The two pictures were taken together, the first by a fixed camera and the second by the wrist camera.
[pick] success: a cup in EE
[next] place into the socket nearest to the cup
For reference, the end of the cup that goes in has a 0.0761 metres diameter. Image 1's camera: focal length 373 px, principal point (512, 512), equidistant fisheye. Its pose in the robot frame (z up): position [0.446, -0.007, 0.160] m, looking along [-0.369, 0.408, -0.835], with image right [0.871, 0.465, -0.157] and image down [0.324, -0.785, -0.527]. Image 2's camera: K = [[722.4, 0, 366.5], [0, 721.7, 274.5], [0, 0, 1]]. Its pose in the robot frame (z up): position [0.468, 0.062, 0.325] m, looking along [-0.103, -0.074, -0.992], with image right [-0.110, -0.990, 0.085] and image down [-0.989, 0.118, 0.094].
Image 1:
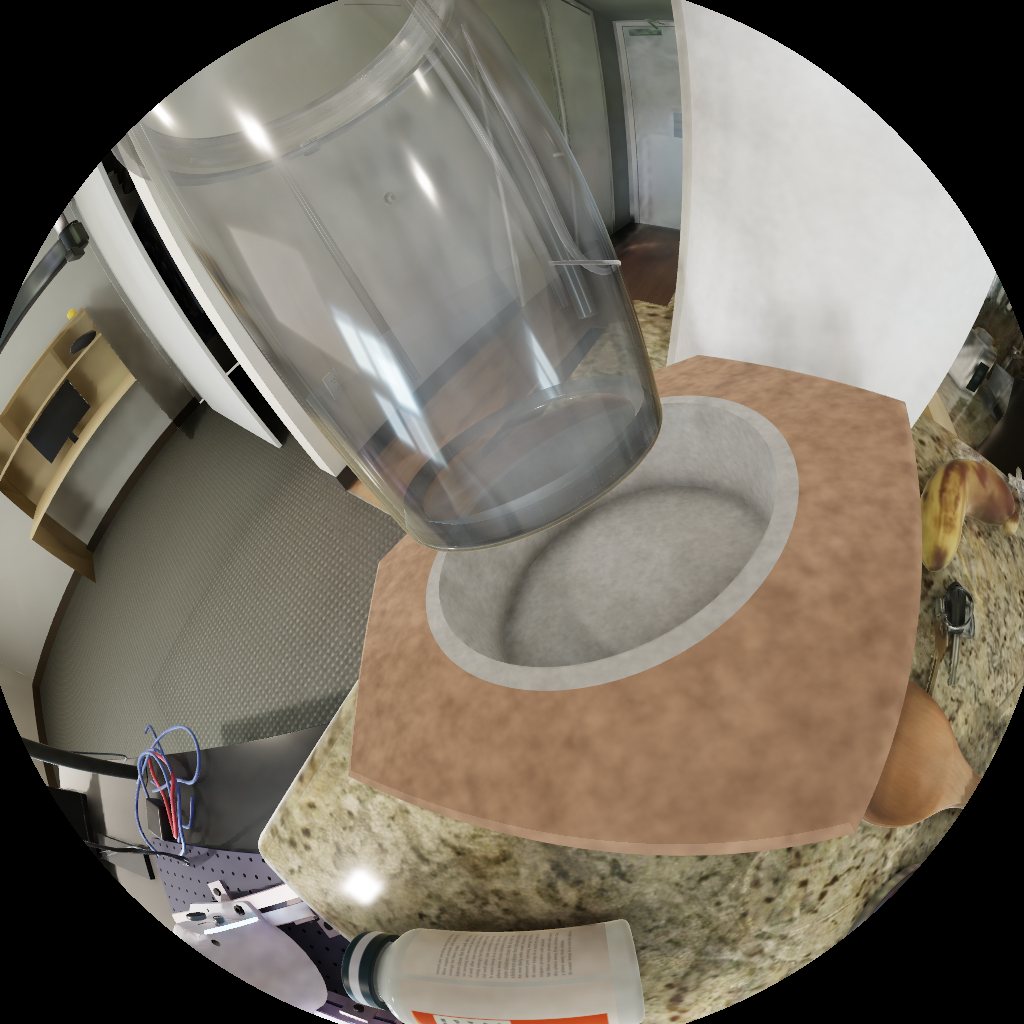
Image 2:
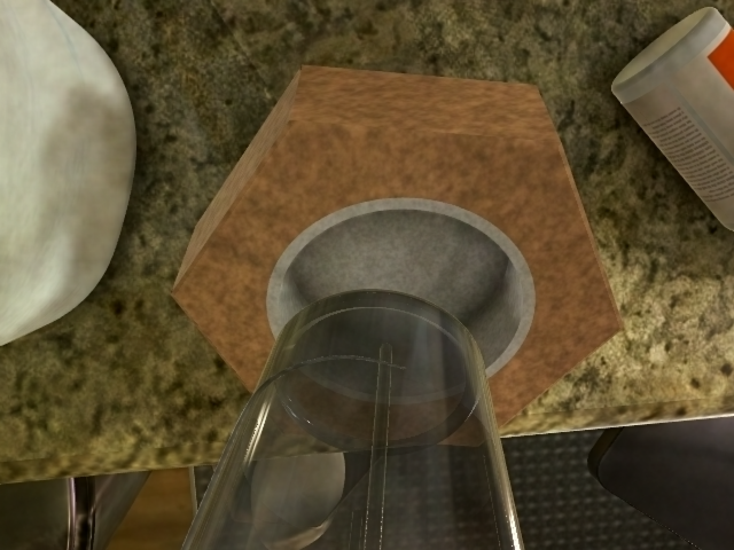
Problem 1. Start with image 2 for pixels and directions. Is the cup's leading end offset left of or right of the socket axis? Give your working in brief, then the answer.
Leading end at (377, 370), socket at (400, 312)
Gap along the axis ≈ 6.5 mm
Pushed straight in, it lands at (377, 357)
Its miss has a component of 23.8 px left
Scale that way ≈ 2.98 px/mm
Offset = 23.8 / 2.98 = 8.0 mm
Answer: Left
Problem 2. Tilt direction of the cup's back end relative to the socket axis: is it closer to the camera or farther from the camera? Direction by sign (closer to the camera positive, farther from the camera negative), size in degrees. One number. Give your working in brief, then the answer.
If it were straight, the cup would be seen about 45° from end-on
It's seen about 42° from end-on
Its back end leans 45 - 42 = 3° closer to the camera, so its leading end points farther from the camera
Answer: 3
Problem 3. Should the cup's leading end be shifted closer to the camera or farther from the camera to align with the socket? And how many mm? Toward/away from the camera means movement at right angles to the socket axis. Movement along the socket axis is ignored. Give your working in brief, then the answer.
Image 2: leading end at (377, 370), socket at (400, 312)
Image 1: leading end at (529, 460), socket at (588, 498)
Let g be the gap along the axis, d the offset away from image 2's camera, and s the offset to the right in image 2
s ≈ -8.0 mm
In image 2 it looks 19.3 mm out along the axis: 0.65 g + 0.76 d + 0.02 s = 19.3
In image 1 it looks -8.2 mm across the axis (right is positive): -0.7 d - 0.72 s = -8.2
Solving: g = 6.6 mm, d = 19.9 mm
Answer: Closer, 19.9 mm
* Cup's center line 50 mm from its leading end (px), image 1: (433, 284)
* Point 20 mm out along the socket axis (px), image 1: (544, 422)
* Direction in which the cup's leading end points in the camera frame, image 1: [0.45, 0.76, 0.47]
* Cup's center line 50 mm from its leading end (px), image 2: (366, 490)
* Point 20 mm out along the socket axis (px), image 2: (401, 354)
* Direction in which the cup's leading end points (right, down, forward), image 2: [0.07, -0.56, 0.82]
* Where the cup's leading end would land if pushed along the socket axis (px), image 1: (541, 479)
